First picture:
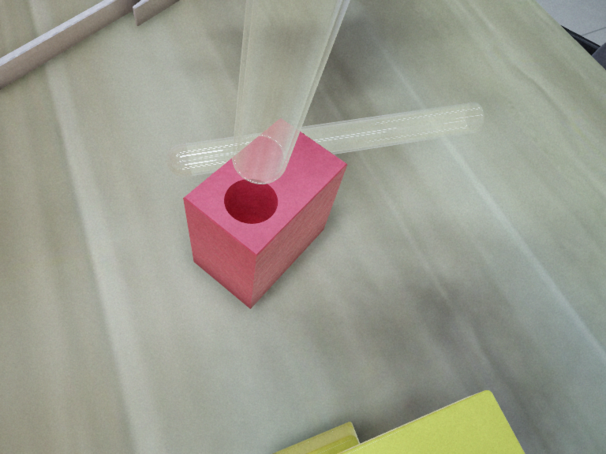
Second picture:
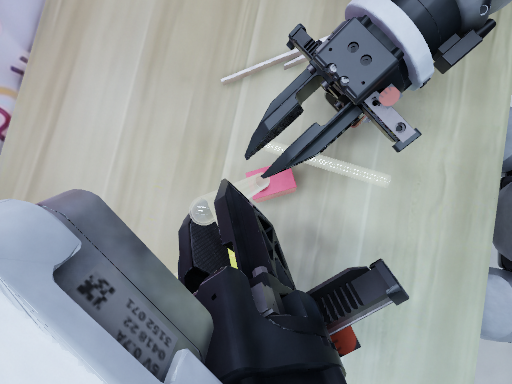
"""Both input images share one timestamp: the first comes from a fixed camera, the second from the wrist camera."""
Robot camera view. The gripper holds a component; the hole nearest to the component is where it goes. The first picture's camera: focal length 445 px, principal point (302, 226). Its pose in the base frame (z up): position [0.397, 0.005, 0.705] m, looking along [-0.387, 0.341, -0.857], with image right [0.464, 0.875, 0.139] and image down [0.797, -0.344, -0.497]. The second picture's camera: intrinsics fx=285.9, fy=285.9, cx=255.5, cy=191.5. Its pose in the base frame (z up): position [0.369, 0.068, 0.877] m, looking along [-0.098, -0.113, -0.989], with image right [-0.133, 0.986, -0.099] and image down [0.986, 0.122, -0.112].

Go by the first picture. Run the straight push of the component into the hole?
No. Tilt the component's tail end 3° left and 16° to the far side, pivoting on its lower end. Shift the component 2 mm left and 2 mm to the near side. Then guide it straight in.
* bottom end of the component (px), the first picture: (259, 158)
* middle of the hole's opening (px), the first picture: (251, 200)
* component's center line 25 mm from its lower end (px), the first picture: (270, 114)
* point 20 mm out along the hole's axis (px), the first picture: (254, 159)
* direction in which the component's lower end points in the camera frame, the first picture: [-0.18, 0.24, 0.95]
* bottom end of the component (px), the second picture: (262, 180)
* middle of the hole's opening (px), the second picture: (261, 183)
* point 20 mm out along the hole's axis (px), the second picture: (259, 180)
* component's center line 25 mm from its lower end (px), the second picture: (256, 183)
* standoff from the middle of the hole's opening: 18 mm
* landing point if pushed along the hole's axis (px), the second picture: (263, 183)
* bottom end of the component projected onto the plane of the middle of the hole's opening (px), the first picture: (256, 195)
